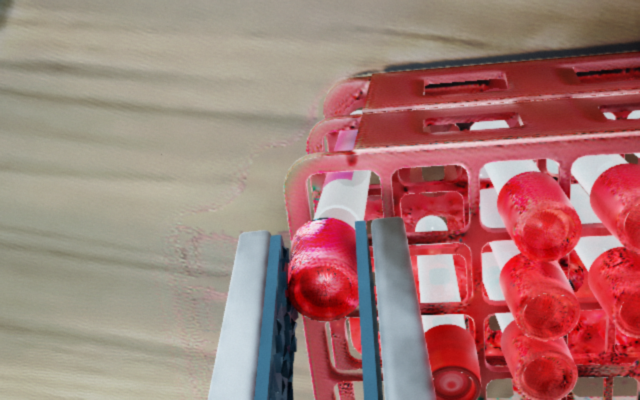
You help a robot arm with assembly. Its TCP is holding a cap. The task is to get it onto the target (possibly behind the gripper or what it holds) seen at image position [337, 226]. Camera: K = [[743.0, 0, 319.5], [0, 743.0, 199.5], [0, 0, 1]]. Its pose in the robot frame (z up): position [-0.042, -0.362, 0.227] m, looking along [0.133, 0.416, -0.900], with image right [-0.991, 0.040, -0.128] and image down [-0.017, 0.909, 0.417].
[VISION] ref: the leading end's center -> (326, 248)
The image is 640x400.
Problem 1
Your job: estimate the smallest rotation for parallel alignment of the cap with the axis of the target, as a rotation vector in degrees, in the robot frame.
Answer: [1, 6, 0]
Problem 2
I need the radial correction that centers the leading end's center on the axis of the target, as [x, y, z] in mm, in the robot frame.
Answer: [0.0, 4.3, 0.0]
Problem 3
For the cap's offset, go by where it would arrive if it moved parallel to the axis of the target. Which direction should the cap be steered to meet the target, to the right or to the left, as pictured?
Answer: It should be steered to the right.
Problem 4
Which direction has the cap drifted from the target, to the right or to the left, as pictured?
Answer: It has drifted to the left.
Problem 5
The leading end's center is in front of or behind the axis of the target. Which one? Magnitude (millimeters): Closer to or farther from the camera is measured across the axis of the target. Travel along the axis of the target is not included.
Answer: In front, 4.1 mm
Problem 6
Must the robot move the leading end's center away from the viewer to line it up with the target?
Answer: Yes
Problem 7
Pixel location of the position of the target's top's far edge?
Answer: (332, 248)
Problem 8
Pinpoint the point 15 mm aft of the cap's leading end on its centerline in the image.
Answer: (325, 288)
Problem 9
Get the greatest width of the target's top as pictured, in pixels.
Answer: 50 px
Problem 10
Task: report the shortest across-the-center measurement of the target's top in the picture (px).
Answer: 44 px
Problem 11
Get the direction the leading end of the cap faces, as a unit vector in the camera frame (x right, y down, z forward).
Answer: [0.03, -0.43, 0.90]
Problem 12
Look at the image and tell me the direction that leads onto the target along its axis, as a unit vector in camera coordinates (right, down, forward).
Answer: [0.13, -0.42, 0.90]
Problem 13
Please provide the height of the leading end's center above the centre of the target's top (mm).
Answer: 18.3 mm
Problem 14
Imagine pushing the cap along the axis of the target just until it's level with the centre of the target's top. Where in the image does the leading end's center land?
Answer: (336, 209)
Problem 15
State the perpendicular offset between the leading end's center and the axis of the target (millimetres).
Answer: 4.3 mm
